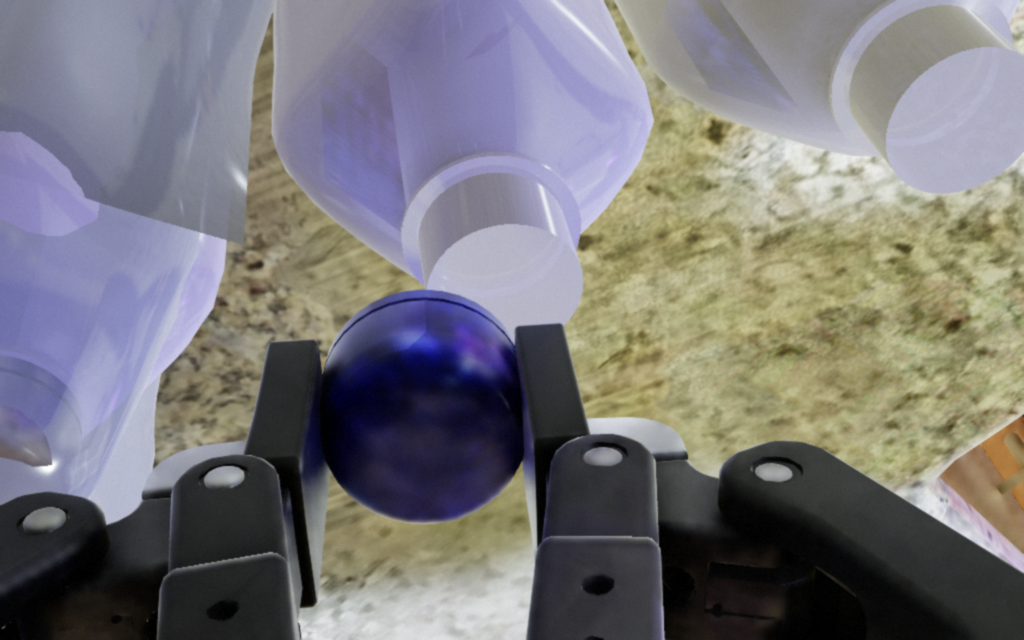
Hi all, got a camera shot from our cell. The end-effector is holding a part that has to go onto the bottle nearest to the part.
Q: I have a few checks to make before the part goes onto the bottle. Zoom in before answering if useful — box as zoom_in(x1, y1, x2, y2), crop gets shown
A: zoom_in(140, 40, 680, 580)
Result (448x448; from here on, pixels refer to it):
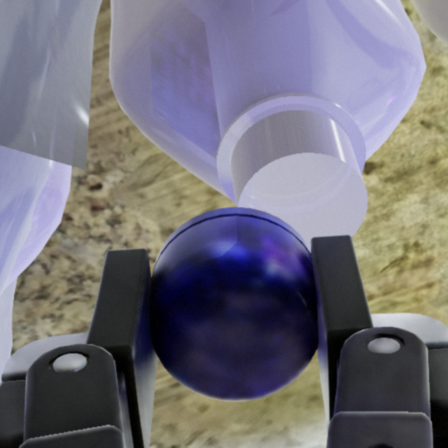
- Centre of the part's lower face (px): x=235, y=283
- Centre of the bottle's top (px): x=303, y=208
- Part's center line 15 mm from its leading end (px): x=236, y=322
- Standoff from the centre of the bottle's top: 0.0162 m
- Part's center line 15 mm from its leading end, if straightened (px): x=242, y=338
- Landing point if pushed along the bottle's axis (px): x=229, y=231
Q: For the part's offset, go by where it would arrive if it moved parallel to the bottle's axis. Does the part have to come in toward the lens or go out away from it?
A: in
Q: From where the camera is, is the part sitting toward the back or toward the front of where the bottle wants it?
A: back
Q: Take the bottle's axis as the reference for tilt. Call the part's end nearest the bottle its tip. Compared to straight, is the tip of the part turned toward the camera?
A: No
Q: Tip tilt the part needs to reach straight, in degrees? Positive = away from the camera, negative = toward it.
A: -14°
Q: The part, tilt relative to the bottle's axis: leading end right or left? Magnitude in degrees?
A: Right, 2°
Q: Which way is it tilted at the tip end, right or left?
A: right
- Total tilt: 14°
